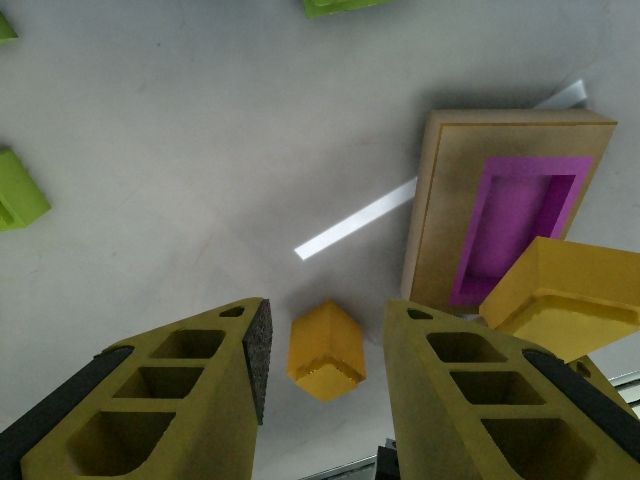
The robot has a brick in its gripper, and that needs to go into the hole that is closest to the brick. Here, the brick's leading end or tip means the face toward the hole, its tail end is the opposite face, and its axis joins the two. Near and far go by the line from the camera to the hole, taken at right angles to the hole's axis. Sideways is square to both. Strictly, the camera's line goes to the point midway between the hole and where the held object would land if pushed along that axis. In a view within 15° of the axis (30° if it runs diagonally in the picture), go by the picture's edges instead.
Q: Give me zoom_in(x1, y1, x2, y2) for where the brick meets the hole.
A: zoom_in(290, 70, 640, 420)
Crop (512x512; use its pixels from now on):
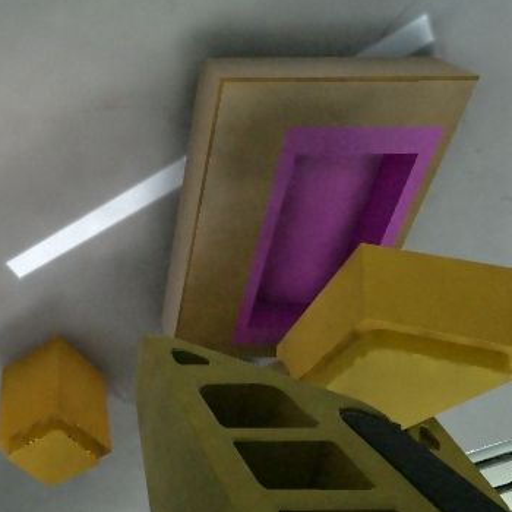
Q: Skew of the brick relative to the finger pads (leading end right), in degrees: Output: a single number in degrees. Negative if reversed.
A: 0.8
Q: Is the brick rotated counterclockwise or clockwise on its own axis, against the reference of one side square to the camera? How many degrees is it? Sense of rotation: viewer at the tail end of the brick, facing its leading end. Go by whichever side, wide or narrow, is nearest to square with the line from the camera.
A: Clockwise, 23.8 deg
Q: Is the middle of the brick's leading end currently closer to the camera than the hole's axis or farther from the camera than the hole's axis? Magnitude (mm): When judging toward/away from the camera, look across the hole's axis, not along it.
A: 0 mm
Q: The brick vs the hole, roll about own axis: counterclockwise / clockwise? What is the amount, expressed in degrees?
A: Counterclockwise, 0.8 deg
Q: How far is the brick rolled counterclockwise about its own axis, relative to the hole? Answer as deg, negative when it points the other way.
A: 0.8
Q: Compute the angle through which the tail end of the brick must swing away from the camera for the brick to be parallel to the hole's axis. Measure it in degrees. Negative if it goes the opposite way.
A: -8.3
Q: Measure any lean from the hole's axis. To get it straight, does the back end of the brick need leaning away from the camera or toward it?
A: Toward the camera
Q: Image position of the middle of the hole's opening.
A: (322, 250)
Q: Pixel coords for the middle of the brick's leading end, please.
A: (373, 315)
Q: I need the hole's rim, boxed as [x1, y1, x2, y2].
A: [246, 153, 419, 328]
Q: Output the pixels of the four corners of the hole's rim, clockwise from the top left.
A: (295, 153), (419, 153), (344, 328), (246, 328)
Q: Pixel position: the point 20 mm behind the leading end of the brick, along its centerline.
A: (377, 387)
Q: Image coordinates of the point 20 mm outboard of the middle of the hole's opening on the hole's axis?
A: (353, 290)
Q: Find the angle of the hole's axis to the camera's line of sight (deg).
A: 42.9 deg
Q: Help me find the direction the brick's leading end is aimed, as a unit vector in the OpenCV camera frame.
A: [0.27, -0.83, 0.49]
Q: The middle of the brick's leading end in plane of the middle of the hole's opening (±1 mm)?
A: No
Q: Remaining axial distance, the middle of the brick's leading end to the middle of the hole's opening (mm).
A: 31 mm
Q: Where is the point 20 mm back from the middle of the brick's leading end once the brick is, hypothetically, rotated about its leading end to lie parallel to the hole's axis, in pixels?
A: (417, 372)
